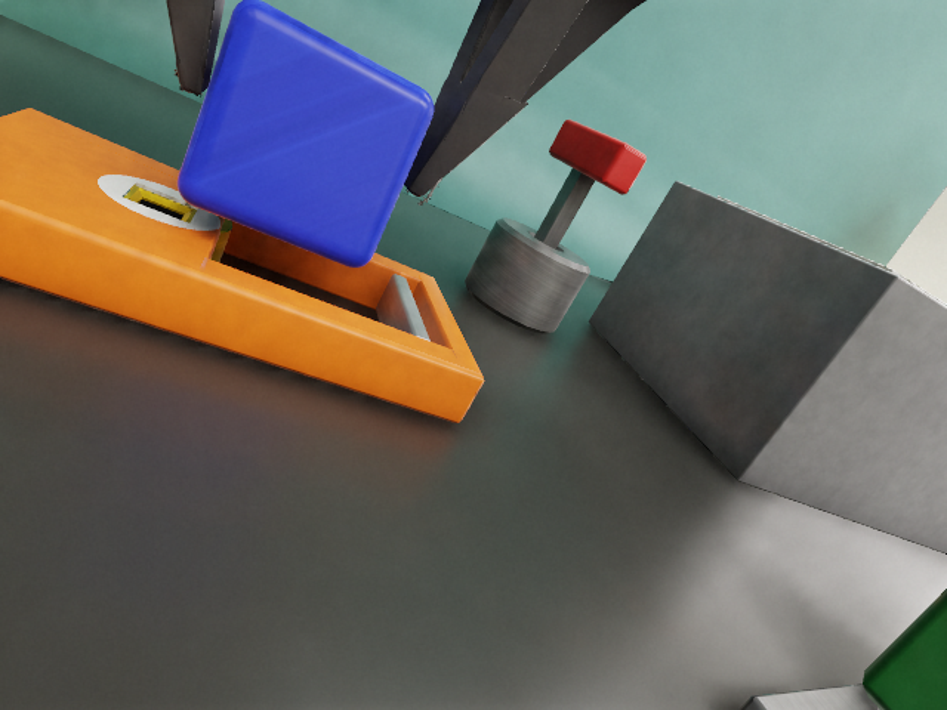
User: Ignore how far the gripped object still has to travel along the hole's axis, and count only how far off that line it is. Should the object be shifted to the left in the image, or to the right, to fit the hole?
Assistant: It should be shifted to the right.
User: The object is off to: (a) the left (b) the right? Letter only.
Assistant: a
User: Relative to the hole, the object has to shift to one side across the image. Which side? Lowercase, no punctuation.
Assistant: right
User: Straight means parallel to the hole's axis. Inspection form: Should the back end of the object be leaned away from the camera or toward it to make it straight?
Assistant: The back end should be leaned 4° toward the camera.
